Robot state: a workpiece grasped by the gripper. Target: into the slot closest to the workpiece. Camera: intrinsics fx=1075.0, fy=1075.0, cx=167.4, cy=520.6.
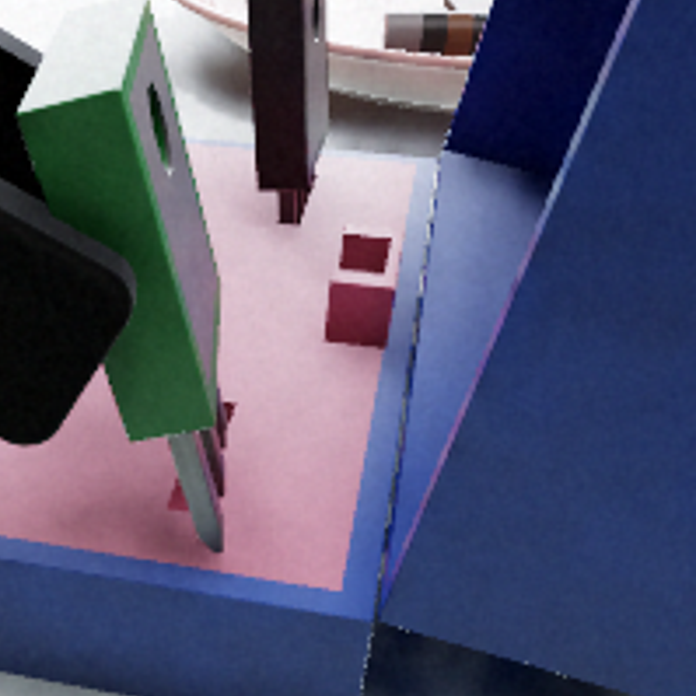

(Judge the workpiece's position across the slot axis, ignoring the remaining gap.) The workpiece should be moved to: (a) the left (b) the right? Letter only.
a
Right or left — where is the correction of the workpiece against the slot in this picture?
Left
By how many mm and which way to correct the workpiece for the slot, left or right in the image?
2.3 mm left
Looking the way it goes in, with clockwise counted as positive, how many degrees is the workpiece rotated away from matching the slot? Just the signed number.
-10
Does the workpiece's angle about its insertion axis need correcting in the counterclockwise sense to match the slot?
No.
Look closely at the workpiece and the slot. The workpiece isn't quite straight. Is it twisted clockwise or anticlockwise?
anticlockwise
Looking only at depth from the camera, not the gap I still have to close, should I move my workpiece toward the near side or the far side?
Toward the far side.
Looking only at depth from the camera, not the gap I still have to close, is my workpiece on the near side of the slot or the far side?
It's on the near side.
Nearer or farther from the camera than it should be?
nearer
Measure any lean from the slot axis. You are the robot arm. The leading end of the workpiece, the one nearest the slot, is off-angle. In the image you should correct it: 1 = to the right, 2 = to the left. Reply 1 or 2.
2
